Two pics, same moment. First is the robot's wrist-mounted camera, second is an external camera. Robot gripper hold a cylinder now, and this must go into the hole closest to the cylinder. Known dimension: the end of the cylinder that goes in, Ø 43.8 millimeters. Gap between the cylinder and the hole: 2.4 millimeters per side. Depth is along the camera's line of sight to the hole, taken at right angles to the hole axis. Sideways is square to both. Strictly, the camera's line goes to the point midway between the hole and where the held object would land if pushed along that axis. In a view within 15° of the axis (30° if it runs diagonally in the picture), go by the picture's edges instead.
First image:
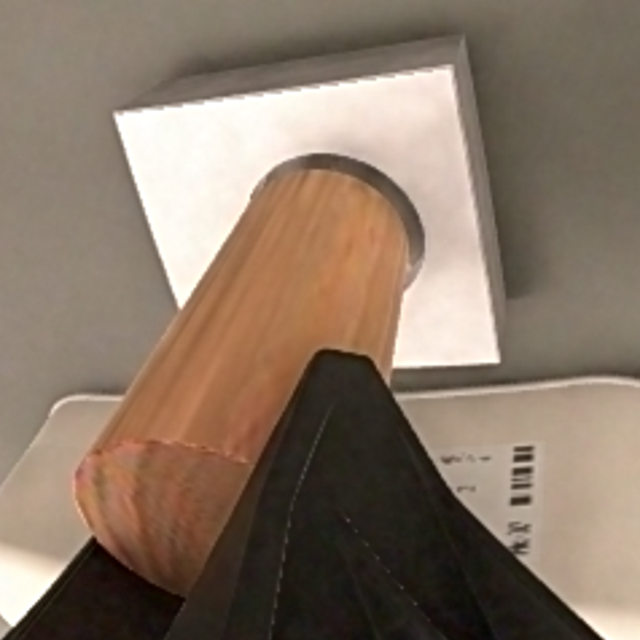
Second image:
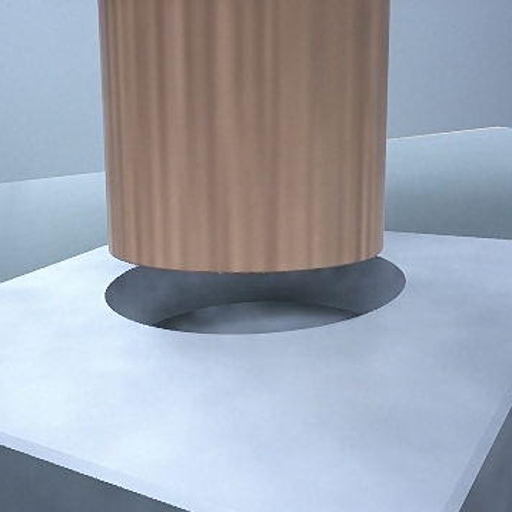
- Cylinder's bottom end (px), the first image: (322, 246)
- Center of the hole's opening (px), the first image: (332, 237)
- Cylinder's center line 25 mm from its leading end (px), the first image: (302, 301)
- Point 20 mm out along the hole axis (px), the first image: (310, 279)
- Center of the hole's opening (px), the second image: (253, 279)
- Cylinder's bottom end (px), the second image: (244, 246)
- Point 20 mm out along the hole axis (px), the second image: (246, 158)
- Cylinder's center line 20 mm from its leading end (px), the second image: (243, 121)
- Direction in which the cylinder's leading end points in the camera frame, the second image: [0.02, 0.98, 0.18]
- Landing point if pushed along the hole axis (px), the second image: (246, 280)
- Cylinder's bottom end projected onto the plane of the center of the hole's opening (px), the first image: (329, 236)
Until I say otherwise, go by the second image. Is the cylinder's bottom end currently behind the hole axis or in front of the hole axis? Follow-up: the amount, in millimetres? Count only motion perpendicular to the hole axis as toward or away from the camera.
0.4 mm in front
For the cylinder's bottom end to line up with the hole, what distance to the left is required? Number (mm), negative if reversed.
-1.0
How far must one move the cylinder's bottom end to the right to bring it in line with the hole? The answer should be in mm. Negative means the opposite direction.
1.0
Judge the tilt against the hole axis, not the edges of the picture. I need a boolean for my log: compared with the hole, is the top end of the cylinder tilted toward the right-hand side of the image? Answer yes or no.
yes
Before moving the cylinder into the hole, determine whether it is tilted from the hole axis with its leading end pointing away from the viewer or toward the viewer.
Toward
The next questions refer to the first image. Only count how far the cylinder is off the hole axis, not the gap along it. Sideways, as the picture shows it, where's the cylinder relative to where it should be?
Too far left
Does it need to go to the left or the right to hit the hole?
right
